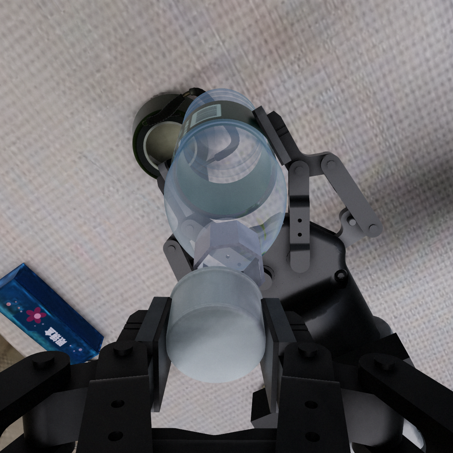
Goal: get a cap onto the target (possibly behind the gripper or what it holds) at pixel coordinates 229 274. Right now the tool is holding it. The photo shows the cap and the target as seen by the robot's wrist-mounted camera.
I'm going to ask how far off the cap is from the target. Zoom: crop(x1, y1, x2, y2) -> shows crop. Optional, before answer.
crop(130, 210, 330, 410)
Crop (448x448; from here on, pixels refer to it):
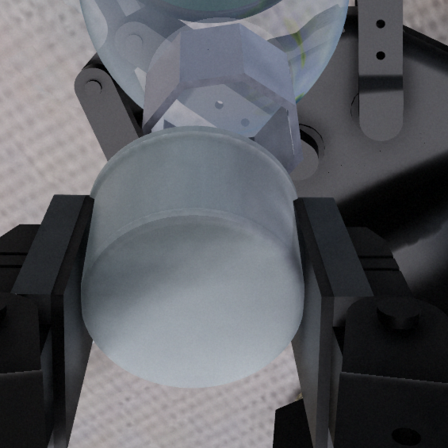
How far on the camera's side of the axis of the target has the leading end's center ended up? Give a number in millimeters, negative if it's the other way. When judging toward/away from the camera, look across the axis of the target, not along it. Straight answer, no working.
-8.6
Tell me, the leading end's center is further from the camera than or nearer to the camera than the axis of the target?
Further
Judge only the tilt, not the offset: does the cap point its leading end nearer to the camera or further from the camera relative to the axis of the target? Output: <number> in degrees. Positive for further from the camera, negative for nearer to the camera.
2
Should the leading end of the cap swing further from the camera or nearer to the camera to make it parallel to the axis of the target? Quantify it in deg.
Nearer, 2 degrees
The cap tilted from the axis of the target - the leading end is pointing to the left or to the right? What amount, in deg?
0 degrees
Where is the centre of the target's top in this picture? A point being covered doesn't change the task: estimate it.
(223, 144)
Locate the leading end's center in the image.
(193, 215)
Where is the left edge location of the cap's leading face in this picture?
(87, 218)
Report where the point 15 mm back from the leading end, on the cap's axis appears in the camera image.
(193, 276)
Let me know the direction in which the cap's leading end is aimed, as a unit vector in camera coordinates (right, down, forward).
[-0.01, -0.43, 0.90]
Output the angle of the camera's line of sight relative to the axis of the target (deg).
34 degrees
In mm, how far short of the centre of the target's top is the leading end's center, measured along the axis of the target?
7.5 mm
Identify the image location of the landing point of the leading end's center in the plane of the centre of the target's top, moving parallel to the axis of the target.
(193, 187)
